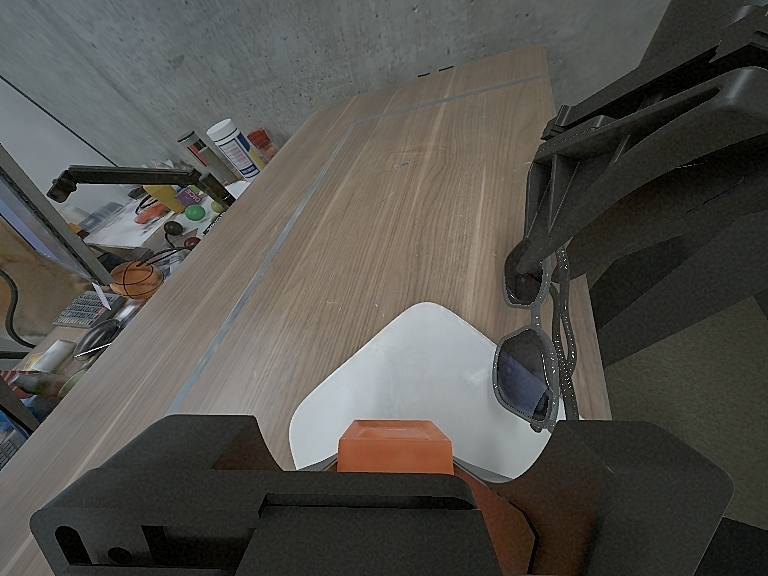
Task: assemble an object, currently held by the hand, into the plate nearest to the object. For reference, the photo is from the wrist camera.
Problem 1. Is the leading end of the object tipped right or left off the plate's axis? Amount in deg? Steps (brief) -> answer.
Leading end at (392, 466)
10 mm back along its center line: (393, 473)
If it were straight, that would be at (388, 468)
The difference has a component of 4.2 px right
At about 1.57 px/mm, that's 4.2 / 1.57 = 2.7 mm
Its rear end leans asin(2.7 / 10) = 16° that way, so its leading end points left
Answer: 16° left
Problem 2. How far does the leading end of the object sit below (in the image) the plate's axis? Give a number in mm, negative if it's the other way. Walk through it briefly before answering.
Leading end at (392, 466), plate at (423, 441)
Gap along the axis ≈ 46.8 mm
Pushed straight in, it lands at (407, 460)
Its miss has a component of 19.6 px down in the image
Scale that way ≈ 1.49 px/mm
Offset = 19.6 / 1.49 = 13.2 mm
Answer: 13.2
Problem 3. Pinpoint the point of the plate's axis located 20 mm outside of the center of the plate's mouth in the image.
(420, 441)
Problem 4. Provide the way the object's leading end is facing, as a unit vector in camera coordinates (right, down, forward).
[0.02, 0.37, 0.93]
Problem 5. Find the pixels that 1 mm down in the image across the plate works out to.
1.5
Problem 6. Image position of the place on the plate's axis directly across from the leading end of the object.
(413, 442)
